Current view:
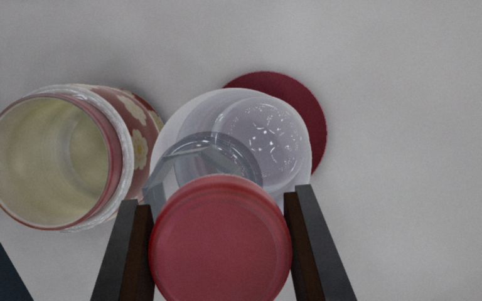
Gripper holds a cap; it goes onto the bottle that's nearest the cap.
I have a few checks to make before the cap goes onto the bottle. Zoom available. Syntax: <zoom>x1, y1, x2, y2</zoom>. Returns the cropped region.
<zoom>100, 21, 380, 301</zoom>
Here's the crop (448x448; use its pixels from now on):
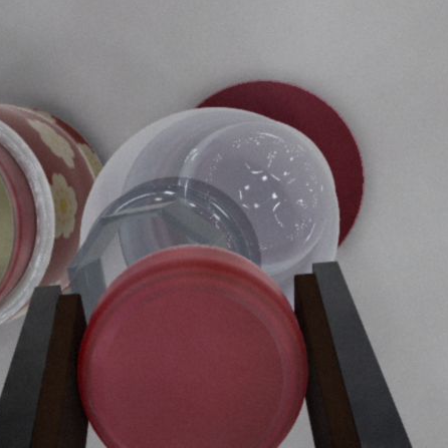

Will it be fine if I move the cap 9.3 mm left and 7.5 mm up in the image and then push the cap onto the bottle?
No. Swing the cap's tail end 10° left, pivoting on its leading end. Then make that move, and push it straight on.
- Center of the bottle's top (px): (144, 287)
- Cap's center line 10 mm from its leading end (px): (193, 362)
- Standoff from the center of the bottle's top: 6.1 mm
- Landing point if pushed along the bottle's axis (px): (200, 334)
